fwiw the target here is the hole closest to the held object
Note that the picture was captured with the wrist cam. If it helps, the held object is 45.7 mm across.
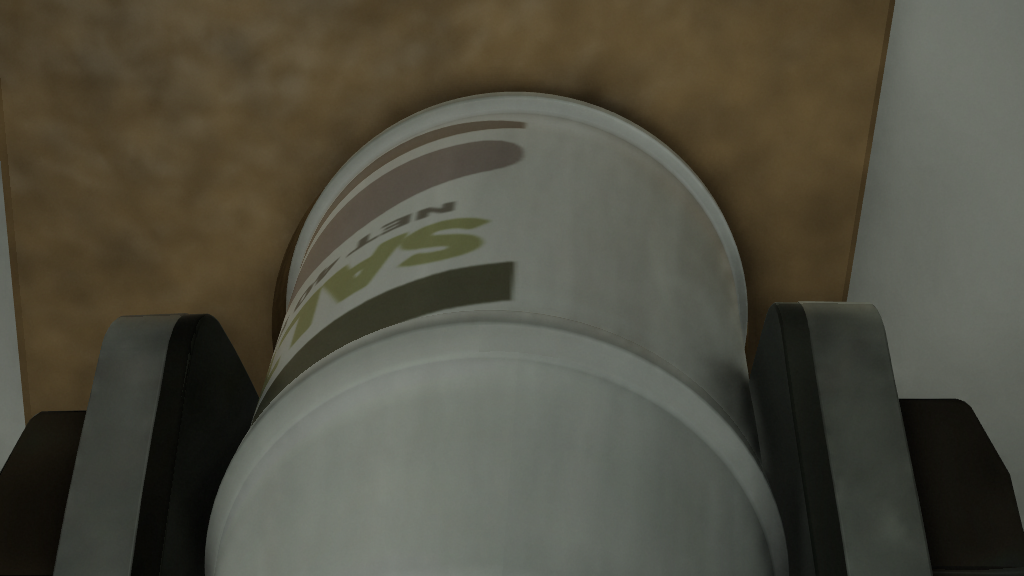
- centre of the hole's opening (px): (508, 342)
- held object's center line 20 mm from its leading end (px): (509, 401)
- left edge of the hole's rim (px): (271, 327)
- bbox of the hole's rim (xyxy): [271, 107, 747, 548]
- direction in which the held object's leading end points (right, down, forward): [0.03, -0.35, 0.94]
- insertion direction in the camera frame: [0.02, -0.34, 0.94]
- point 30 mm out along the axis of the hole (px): (498, 486)
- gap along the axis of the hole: 3.1 mm
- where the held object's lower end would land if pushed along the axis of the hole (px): (516, 304)
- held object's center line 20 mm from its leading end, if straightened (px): (511, 401)
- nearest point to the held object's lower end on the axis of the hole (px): (508, 354)

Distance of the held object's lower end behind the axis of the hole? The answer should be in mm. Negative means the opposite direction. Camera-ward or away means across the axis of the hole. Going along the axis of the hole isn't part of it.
-4.3

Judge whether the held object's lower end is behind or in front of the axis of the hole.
in front

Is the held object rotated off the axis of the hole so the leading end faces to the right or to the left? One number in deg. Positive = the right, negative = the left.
0

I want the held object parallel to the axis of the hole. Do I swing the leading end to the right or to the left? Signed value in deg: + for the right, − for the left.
0
